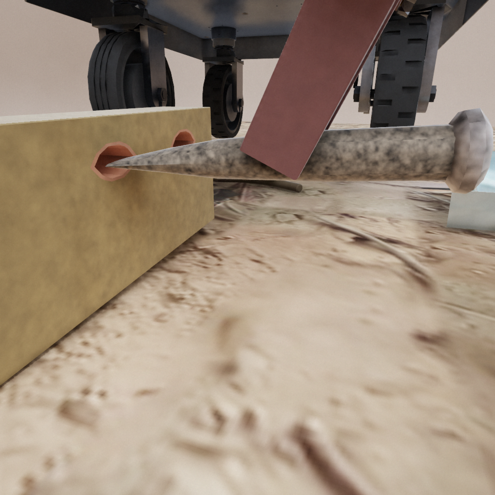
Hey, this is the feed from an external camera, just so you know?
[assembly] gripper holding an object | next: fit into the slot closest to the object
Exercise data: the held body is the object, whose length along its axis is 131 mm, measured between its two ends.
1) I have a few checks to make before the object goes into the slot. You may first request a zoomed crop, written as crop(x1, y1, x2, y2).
crop(10, 10, 300, 300)
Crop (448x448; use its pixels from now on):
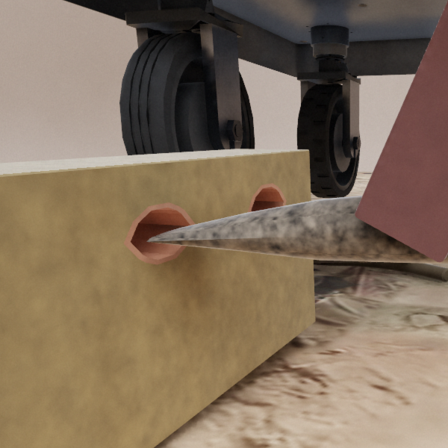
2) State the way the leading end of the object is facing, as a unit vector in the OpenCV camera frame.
[-0.97, -0.03, 0.25]
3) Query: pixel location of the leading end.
(172, 233)
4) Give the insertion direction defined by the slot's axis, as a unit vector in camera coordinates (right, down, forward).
[-0.95, -0.12, 0.28]
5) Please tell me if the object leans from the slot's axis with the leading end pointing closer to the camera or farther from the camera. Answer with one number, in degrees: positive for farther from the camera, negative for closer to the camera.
-3
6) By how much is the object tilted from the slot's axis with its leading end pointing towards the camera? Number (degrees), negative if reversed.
3
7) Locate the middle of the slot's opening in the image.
(163, 233)
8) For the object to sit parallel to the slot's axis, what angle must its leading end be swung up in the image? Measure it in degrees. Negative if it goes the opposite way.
4
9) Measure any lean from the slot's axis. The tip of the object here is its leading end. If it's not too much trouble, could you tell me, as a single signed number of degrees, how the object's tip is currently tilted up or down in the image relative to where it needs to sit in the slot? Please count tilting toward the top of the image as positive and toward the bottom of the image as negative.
-4°
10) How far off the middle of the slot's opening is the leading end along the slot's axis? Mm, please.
3.1 mm
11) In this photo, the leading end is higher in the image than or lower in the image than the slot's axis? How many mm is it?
0.1 mm higher
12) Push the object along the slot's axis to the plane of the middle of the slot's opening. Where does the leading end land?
(162, 233)
